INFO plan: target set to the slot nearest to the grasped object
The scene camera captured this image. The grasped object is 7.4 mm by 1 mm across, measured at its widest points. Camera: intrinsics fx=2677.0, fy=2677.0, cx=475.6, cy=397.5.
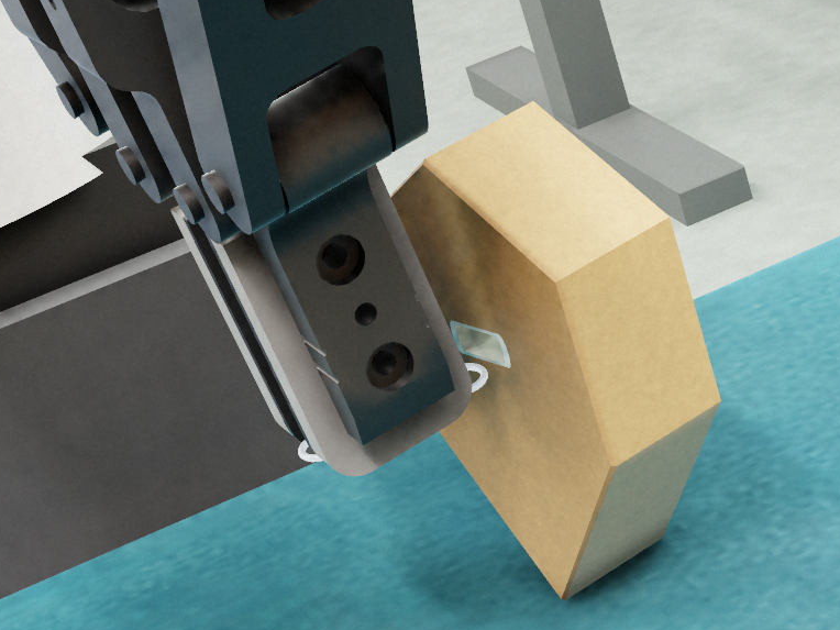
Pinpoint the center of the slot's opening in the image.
(479, 343)
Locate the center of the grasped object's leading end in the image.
(484, 368)
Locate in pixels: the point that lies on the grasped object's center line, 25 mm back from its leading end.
(321, 448)
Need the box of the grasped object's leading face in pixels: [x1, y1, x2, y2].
[474, 359, 494, 377]
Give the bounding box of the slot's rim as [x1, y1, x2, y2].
[455, 325, 504, 362]
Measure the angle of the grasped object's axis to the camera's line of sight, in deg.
73.3 degrees
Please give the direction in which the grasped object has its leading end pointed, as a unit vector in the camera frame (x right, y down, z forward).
[0.86, -0.43, 0.28]
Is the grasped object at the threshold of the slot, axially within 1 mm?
yes
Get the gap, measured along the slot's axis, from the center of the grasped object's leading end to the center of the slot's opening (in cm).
0.1 cm
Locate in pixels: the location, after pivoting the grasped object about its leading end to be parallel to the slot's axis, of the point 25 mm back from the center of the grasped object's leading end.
(336, 455)
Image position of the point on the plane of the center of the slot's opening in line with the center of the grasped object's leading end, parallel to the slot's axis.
(489, 365)
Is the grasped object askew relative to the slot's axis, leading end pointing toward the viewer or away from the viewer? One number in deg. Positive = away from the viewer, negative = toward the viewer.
-10.0
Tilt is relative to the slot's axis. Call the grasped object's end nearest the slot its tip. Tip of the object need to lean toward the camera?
No
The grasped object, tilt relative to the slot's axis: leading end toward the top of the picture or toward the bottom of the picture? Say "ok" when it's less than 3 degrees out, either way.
down
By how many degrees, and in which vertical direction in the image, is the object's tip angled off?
3.9° down
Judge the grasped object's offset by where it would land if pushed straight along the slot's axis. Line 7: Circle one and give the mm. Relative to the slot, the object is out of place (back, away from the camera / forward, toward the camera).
Back, away from the camera, 1 mm
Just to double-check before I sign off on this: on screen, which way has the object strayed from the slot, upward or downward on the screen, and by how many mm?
Downward, 3 mm
